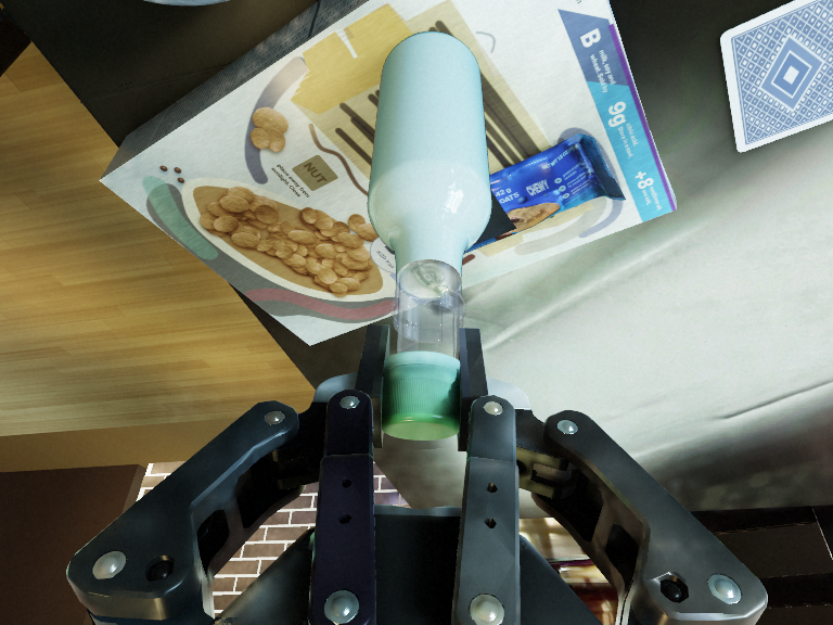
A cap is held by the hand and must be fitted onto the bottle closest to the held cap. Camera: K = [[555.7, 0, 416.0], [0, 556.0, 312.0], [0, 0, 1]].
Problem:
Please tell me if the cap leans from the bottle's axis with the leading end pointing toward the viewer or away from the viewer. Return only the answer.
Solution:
toward

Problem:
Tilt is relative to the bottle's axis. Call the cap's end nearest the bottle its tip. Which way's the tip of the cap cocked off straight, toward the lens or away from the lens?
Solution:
Toward

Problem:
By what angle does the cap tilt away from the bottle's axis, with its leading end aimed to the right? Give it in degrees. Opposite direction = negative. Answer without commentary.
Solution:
0

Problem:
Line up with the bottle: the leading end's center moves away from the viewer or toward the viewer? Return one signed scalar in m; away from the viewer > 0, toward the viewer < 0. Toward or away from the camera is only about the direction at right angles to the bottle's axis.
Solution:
-0.0008
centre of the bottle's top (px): x=427, y=358
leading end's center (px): x=422, y=366
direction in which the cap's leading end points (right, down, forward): [0.03, -0.89, 0.45]
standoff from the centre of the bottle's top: 0.0026 m
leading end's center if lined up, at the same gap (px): x=427, y=365
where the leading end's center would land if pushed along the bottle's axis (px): x=422, y=359
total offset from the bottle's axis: 0.0019 m
